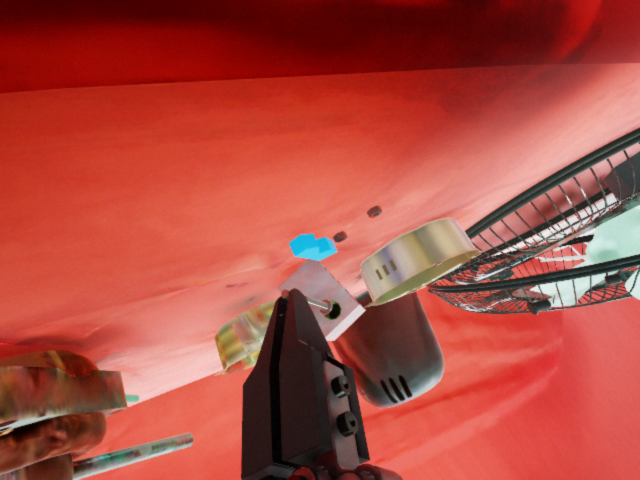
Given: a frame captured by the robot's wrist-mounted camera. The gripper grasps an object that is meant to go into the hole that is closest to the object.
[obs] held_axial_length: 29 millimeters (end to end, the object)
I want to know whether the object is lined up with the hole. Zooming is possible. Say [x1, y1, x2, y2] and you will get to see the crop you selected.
[260, 270, 360, 370]
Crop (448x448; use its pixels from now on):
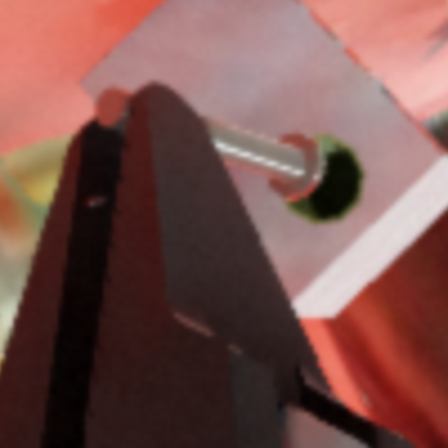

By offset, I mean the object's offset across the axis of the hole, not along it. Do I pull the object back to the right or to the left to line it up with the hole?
left

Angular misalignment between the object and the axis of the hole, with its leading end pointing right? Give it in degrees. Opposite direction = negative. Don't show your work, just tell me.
24.1

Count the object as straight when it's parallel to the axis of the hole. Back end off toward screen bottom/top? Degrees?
Toward screen top, 6.4°

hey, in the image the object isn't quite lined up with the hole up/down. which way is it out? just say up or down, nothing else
down

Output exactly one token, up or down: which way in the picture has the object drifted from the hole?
down
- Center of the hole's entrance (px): (321, 179)
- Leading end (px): (306, 169)
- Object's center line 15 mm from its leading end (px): (210, 138)
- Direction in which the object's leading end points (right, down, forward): [0.59, 0.32, 0.74]
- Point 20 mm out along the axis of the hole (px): (284, 163)

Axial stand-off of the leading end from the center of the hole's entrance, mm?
Can't tell exactly when looking along the axis: roughly 21 to 40 mm. A side view would settle it.
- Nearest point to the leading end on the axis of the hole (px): (277, 159)
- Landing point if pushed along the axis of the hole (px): (346, 187)
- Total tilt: 25.0°
